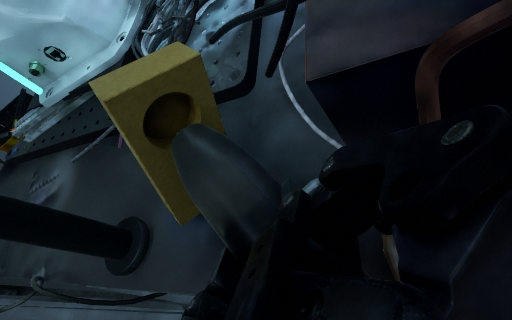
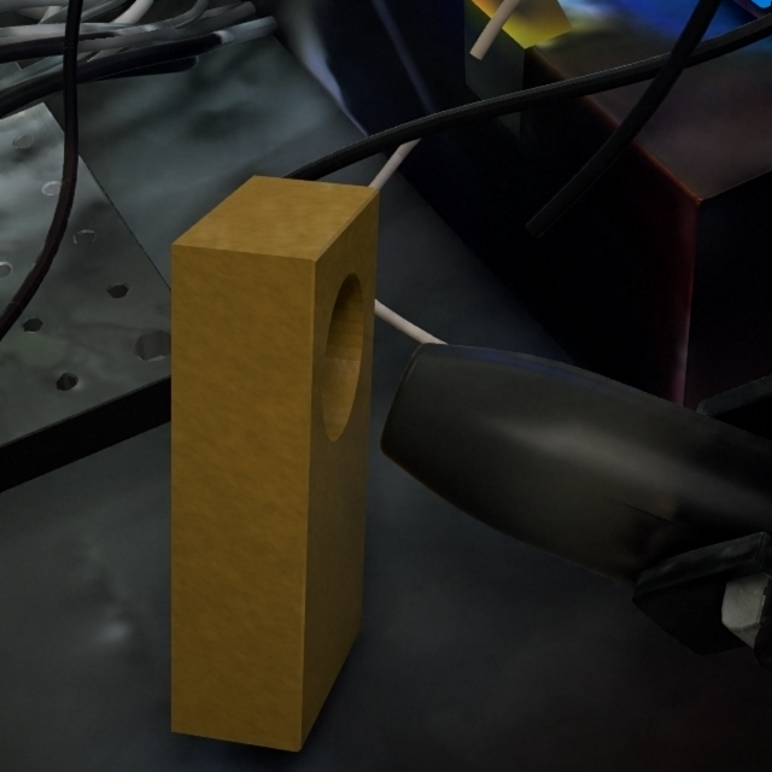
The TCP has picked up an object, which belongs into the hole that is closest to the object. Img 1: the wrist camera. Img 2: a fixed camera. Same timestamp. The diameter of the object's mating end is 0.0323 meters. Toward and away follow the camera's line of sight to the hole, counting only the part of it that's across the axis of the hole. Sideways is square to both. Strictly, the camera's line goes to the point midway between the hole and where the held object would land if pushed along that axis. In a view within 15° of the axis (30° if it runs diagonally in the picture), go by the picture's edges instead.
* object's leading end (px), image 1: (189, 139)
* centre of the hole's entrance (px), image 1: (173, 121)
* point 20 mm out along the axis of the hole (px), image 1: (189, 136)
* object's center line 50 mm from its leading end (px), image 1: (242, 201)
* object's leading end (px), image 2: (398, 395)
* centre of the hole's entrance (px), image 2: (343, 356)
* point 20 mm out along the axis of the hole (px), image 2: (436, 368)
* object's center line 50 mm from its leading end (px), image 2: (620, 482)
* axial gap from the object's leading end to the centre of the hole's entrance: 11.9 mm
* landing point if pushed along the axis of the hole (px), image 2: (343, 389)
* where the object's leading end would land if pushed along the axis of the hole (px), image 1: (180, 131)
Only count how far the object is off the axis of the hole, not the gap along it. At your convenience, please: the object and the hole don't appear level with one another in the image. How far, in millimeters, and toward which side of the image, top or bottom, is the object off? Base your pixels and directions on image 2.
Toward the bottom, 6.7 mm
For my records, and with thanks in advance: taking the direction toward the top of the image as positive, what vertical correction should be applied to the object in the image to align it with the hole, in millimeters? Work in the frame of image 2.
+6.7 mm
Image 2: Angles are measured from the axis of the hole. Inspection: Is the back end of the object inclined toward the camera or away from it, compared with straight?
The back end is inclined 5.8° away from the camera.
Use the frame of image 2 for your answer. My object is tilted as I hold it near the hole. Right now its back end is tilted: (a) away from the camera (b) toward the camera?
a
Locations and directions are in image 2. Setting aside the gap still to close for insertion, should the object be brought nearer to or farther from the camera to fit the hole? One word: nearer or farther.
nearer
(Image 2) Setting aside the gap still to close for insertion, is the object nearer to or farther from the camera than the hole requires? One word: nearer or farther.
farther
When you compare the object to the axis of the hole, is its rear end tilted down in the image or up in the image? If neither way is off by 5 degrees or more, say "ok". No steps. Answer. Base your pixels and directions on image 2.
down
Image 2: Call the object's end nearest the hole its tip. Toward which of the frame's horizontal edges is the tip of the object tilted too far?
Toward the top edge
